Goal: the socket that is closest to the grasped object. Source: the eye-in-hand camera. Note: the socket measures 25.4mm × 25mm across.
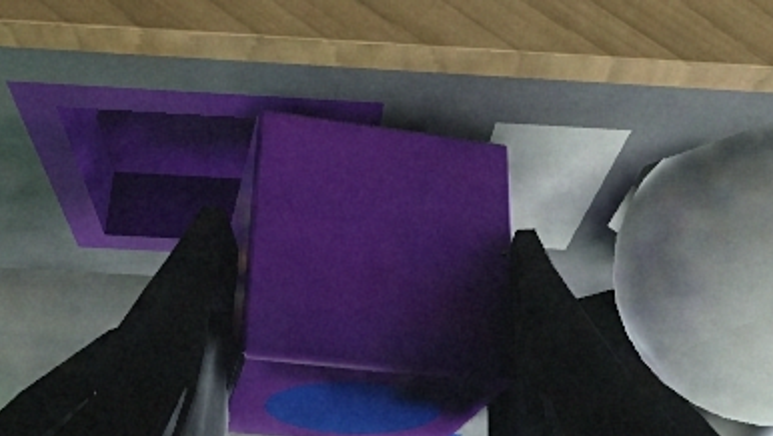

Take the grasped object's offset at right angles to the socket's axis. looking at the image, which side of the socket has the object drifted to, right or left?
right

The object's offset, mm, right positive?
14.3 mm

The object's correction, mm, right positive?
-14.3 mm

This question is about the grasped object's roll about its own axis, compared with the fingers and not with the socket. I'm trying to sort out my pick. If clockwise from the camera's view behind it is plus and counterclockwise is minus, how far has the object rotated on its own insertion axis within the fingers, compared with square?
10°

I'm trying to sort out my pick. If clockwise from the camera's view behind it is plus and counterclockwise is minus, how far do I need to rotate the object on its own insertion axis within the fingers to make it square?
-10°

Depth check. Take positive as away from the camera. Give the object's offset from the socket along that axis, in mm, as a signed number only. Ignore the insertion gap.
-5.7

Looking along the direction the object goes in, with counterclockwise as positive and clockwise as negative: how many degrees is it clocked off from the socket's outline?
-8°

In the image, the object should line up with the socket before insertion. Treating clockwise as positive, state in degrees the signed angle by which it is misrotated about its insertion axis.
+8°
